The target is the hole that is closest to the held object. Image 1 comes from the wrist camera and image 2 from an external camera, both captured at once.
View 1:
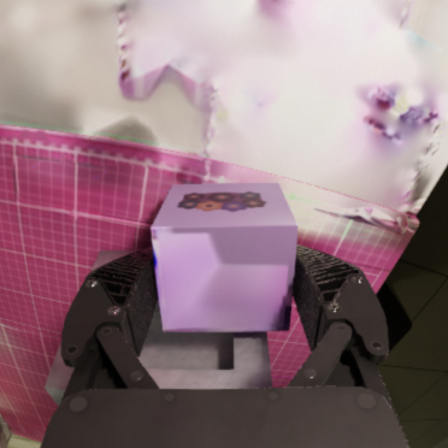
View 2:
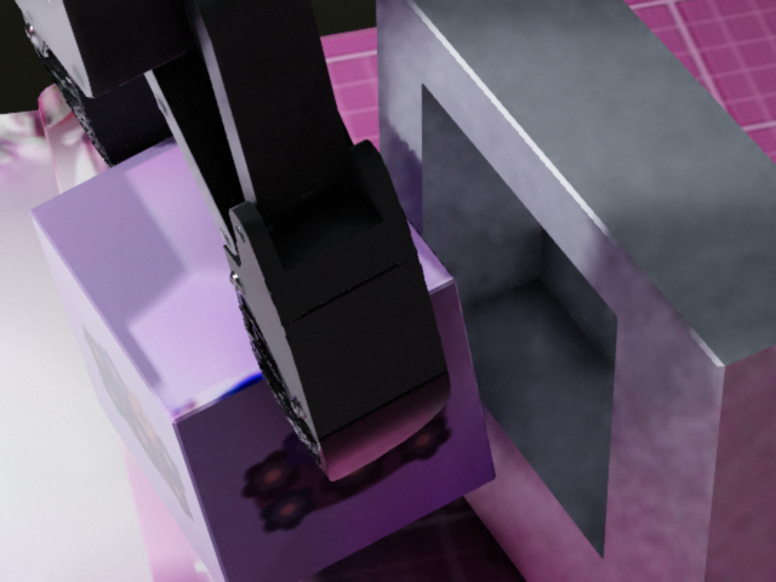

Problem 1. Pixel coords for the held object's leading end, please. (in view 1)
(226, 297)

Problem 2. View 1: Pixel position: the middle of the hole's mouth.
(172, 321)

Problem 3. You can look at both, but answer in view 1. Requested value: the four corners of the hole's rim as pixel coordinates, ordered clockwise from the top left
(126, 282), (232, 282), (234, 369), (102, 366)

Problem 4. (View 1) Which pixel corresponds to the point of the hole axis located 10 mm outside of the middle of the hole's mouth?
(170, 309)

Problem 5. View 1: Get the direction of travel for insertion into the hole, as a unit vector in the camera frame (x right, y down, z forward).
[-0.02, 0.79, 0.62]

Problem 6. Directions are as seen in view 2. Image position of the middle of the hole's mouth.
(512, 322)

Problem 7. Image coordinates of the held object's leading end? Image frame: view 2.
(399, 275)

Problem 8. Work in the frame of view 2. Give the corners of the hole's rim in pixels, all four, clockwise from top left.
(421, 81), (617, 317), (603, 560), (423, 326)

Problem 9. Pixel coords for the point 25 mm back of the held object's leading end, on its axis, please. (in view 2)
(291, 332)

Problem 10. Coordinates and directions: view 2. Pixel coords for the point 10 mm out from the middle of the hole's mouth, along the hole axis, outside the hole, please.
(468, 340)

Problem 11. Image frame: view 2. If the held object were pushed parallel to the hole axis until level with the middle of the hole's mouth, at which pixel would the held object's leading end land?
(432, 261)

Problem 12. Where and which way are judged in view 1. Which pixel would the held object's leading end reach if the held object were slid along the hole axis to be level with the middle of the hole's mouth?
(226, 306)

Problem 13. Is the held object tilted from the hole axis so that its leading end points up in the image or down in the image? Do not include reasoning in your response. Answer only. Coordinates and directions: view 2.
up

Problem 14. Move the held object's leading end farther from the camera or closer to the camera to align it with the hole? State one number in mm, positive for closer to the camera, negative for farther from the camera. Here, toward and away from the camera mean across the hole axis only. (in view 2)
+29.4

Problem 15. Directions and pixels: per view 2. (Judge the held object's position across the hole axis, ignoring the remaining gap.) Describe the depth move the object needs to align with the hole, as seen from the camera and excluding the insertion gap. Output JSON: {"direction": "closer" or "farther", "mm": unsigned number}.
{"direction": "closer", "mm": 29.4}

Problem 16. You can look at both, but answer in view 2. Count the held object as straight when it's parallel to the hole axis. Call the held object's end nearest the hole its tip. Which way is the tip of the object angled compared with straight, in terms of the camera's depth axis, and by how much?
Toward the camera, 6.5°

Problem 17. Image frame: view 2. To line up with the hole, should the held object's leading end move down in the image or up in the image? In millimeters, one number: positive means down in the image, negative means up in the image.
+17.1

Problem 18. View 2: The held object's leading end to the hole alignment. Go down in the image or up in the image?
down

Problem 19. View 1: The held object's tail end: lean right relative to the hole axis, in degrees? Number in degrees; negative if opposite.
+0.9

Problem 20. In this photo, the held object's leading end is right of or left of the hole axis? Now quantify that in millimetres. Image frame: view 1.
33.3 mm right

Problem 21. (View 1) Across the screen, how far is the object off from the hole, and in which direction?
33.3 mm to the right
